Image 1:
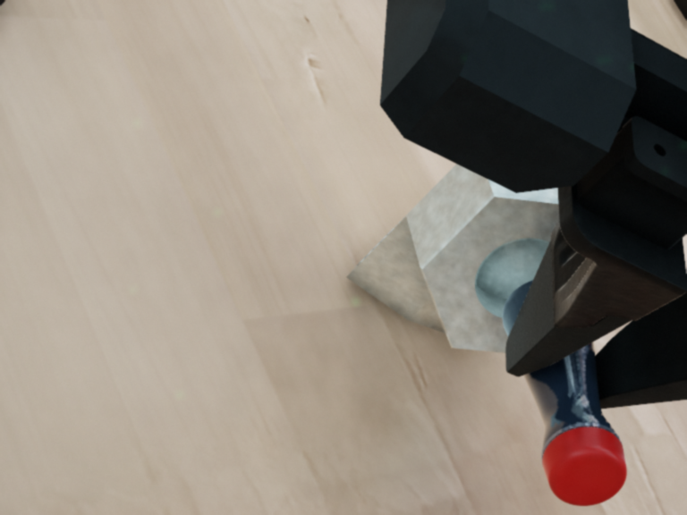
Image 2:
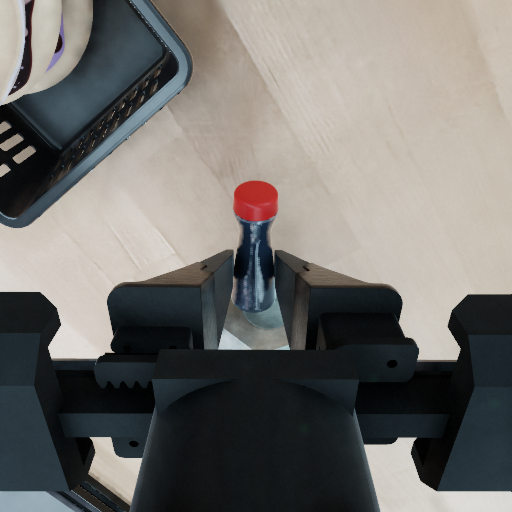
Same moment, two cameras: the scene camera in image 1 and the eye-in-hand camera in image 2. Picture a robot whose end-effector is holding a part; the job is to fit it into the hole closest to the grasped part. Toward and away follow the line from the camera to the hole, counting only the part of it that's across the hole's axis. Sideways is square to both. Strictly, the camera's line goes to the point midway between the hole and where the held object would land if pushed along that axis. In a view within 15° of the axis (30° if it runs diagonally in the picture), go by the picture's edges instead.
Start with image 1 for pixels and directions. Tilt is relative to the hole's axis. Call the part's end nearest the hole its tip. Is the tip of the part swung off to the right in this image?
Yes.

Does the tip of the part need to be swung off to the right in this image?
No.

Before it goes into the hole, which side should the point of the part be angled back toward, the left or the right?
It should be angled back toward the left.

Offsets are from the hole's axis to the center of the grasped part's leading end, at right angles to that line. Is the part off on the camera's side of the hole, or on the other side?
the other side

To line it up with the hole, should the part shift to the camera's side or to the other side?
the camera's side

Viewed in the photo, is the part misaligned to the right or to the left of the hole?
Right

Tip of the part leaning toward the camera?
Yes
